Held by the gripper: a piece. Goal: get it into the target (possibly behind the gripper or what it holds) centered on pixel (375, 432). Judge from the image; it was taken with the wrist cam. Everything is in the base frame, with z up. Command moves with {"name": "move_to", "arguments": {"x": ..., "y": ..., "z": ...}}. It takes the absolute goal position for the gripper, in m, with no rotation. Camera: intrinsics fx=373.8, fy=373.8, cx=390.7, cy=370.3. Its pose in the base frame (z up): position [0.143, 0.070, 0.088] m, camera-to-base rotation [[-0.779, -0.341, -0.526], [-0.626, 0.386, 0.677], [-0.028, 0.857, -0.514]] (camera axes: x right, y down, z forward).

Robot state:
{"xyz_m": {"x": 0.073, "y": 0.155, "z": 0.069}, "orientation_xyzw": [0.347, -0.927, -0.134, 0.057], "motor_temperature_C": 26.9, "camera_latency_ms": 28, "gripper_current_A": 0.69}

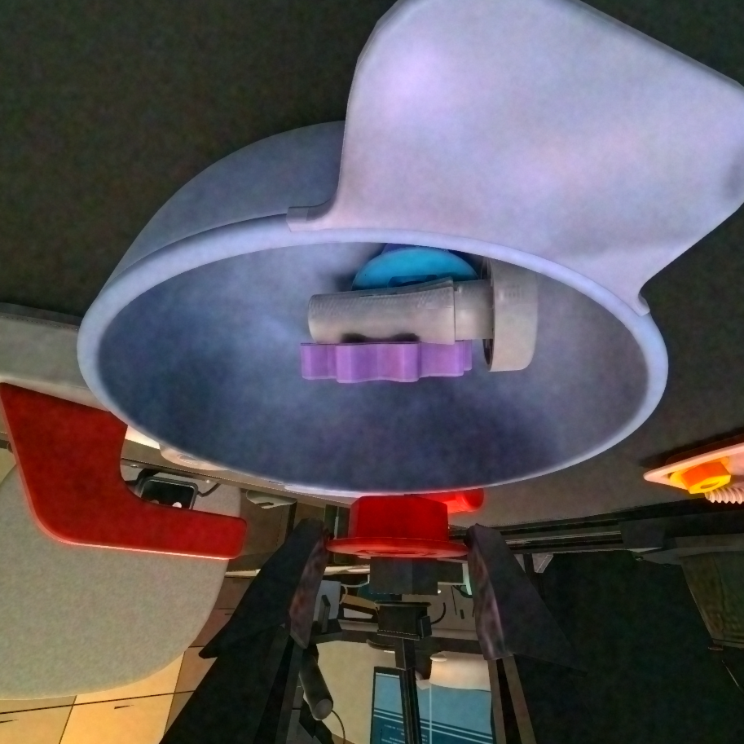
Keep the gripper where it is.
{"name": "move_to", "arguments": {"x": 0.073, "y": 0.155, "z": 0.069}}

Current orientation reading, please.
[0.347, -0.927, -0.134, 0.057]
